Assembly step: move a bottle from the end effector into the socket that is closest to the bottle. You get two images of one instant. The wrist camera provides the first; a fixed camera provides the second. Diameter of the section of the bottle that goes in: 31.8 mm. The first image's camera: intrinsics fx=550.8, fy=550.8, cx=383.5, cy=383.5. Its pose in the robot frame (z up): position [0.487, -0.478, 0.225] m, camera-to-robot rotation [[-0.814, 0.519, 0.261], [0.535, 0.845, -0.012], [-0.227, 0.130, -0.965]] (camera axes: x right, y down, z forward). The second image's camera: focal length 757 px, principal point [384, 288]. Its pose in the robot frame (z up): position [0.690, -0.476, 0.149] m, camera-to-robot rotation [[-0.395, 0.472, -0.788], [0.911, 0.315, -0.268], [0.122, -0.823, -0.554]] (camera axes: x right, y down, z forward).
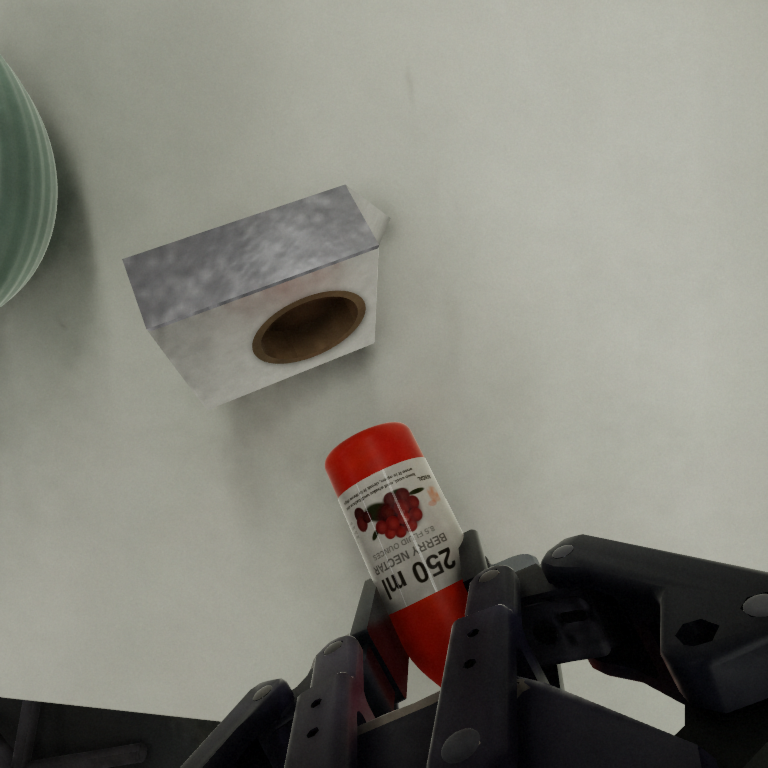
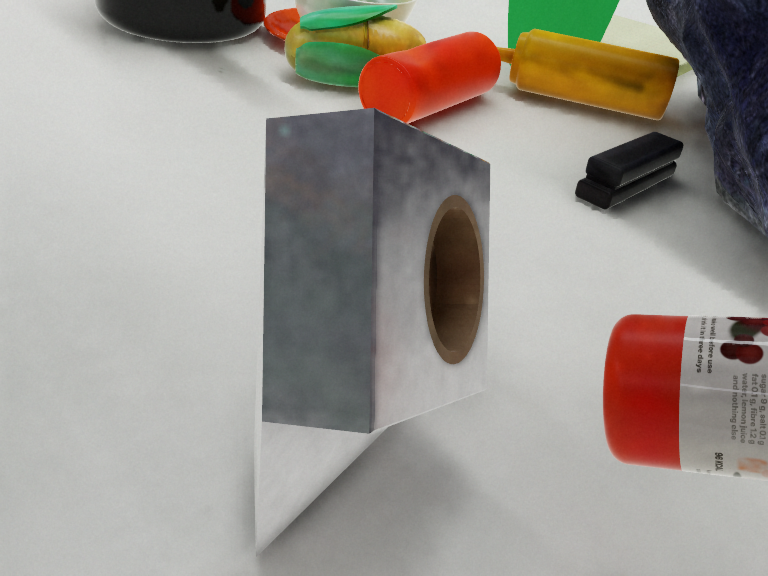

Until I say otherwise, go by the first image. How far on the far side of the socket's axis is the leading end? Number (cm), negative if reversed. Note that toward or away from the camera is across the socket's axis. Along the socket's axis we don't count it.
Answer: 2.30
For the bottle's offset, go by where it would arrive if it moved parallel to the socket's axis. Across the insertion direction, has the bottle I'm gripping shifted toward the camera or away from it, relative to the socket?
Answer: It has shifted away from the camera.
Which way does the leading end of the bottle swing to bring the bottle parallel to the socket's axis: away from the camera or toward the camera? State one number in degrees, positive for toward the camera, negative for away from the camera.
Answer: 0
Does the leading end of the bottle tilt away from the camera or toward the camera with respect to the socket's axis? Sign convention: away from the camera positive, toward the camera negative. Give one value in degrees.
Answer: 0
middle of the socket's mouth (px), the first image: [310, 329]
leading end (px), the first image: [364, 441]
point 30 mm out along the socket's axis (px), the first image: [348, 408]
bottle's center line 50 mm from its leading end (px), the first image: [430, 582]
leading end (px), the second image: [613, 387]
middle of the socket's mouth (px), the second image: [456, 279]
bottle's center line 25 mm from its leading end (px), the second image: [741, 396]
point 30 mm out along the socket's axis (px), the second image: [588, 281]
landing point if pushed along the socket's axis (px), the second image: [460, 376]
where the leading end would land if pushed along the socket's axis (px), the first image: [324, 356]
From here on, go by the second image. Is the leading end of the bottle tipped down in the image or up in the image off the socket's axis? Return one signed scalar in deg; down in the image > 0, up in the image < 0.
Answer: 0
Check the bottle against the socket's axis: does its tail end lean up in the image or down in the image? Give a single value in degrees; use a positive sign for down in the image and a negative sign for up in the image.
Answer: 0
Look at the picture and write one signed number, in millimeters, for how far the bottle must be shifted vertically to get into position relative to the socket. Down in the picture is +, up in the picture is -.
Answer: -22.5 mm
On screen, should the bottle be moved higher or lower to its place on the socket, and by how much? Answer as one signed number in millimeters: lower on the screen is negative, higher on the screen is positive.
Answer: +22.5 mm
